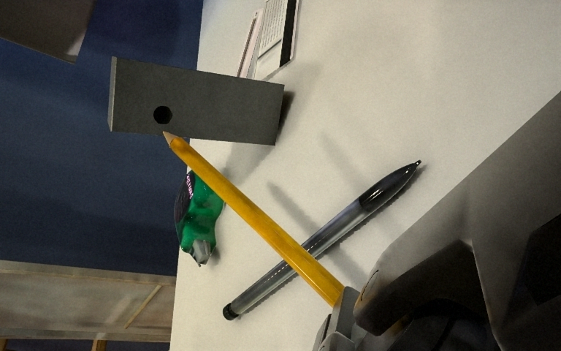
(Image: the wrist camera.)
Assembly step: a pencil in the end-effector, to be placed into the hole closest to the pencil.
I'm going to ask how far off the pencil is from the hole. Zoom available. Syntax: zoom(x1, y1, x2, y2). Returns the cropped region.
zoom(120, 80, 220, 180)
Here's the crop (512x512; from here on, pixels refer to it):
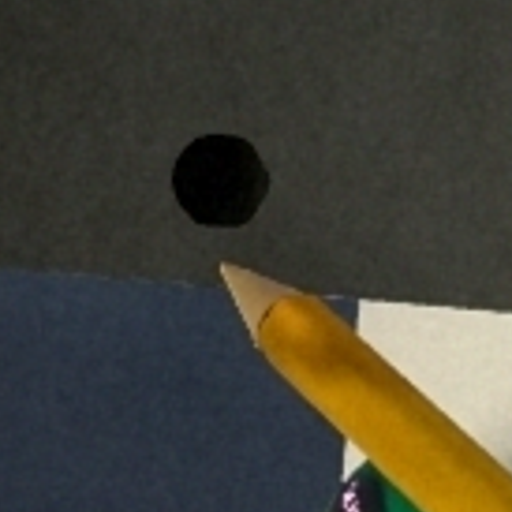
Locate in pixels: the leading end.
[224, 266]
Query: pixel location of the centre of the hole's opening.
[221, 181]
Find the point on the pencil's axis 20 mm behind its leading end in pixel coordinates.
[323, 358]
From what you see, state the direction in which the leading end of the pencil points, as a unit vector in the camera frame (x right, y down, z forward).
[-0.62, -0.48, 0.62]
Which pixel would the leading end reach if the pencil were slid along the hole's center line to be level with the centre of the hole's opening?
[181, 222]
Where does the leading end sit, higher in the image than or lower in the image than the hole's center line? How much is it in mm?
lower, 4.1 mm
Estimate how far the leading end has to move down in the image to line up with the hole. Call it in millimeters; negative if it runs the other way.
-4.1
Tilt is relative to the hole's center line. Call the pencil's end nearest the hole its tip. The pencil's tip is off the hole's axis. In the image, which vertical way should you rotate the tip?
Down
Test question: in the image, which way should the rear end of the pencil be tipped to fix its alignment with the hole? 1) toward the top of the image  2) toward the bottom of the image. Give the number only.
1
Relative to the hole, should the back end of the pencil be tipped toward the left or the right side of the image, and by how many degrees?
Toward the left side, 15.1 degrees
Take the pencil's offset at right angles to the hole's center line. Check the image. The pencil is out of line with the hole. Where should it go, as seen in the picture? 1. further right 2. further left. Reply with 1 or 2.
1
